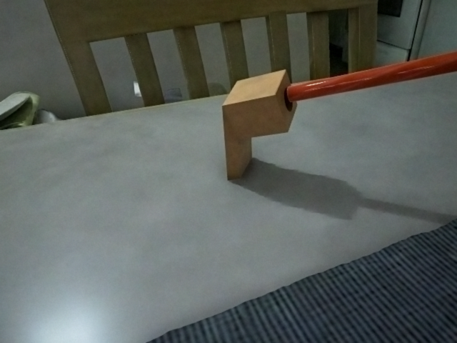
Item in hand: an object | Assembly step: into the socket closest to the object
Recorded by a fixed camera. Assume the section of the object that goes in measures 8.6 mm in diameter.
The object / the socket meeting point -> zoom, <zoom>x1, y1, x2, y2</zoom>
<zoom>260, 60, 360, 160</zoom>
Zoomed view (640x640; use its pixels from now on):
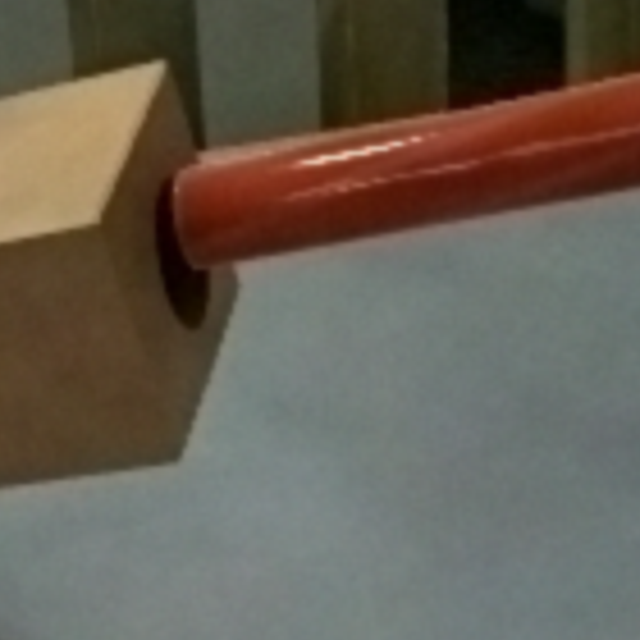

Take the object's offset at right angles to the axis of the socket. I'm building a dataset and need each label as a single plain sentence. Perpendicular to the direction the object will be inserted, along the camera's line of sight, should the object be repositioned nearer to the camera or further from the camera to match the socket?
It should be repositioned further from the camera.

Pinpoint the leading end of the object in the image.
(188,220)

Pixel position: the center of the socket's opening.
(182,254)

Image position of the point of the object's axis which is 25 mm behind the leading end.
(488,161)

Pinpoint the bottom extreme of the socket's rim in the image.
(195,330)

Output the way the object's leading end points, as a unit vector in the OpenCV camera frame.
[-0.88, 0.08, 0.47]

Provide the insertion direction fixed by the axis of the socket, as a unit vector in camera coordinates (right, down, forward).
[-0.87, 0.08, 0.50]

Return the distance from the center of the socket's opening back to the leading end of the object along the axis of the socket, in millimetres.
1.8 mm

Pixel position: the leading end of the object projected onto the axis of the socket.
(202,250)

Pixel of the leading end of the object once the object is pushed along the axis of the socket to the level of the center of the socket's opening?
(168,224)

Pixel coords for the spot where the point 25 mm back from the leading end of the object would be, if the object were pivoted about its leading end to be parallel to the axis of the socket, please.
(486,160)

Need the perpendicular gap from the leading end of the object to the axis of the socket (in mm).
3.7 mm
